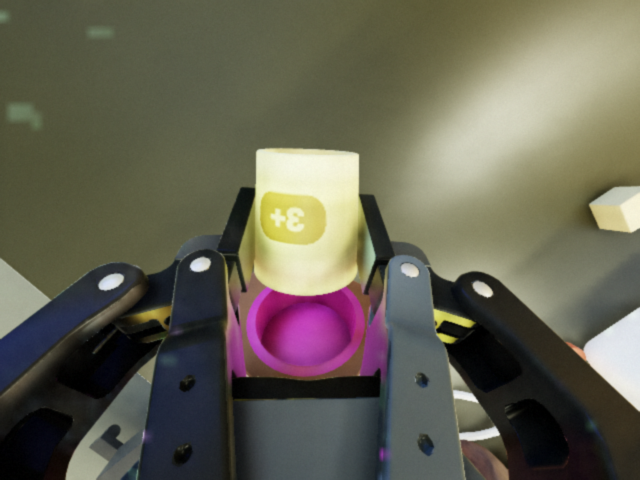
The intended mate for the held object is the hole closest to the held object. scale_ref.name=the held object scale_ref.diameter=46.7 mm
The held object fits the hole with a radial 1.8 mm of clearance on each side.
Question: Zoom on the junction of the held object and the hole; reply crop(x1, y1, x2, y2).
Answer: crop(170, 130, 520, 480)
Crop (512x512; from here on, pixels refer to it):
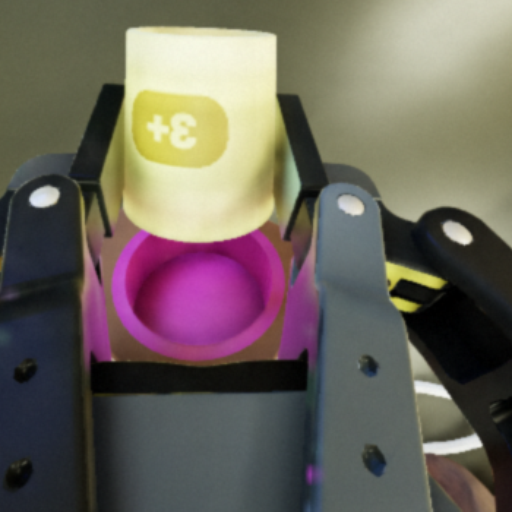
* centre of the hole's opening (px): (199, 270)
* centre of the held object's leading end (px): (199, 196)
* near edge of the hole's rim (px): (199, 345)
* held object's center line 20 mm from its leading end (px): (200, 136)
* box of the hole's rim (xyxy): [125, 217, 272, 345]
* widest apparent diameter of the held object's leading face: 151 px
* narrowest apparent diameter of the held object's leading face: 77 px
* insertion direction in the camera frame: [-0.03, 0.80, 0.60]
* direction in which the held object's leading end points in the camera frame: [-0.04, 0.92, 0.40]
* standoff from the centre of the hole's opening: 27.9 mm
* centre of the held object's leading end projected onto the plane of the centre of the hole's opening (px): (199, 252)
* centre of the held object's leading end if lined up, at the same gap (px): (199, 213)

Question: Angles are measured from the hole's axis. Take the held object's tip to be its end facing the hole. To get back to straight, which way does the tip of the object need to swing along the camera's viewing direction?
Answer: Away from the camera

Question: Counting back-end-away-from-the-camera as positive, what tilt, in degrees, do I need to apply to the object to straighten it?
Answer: -13 degrees

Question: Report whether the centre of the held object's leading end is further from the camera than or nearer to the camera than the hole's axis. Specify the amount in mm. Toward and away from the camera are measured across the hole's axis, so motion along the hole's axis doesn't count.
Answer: further, 7.5 mm

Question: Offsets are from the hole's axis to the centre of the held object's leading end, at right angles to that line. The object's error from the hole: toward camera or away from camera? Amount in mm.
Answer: Away from camera, 7.5 mm.
